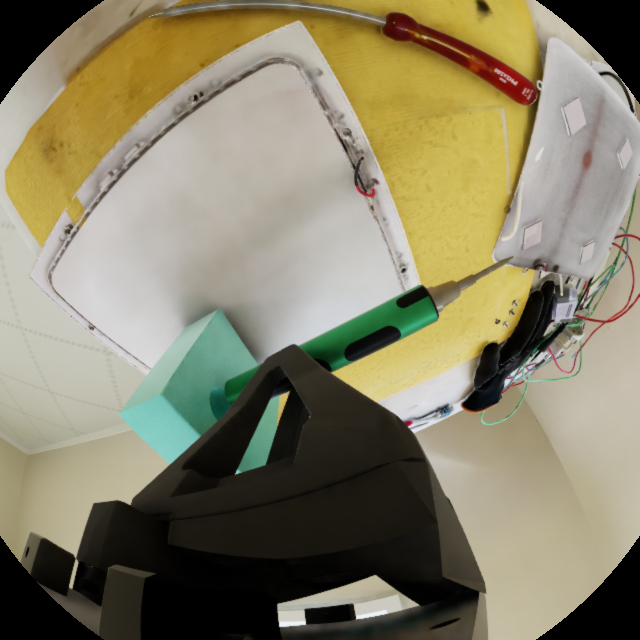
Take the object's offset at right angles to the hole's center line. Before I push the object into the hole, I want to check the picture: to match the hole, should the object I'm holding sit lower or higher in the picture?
lower
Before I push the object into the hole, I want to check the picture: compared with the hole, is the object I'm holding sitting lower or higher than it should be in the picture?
higher
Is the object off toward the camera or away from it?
away
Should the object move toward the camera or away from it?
toward
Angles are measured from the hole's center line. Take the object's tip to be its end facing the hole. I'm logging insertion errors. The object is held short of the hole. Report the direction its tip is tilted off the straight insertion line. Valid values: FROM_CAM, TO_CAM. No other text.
FROM_CAM
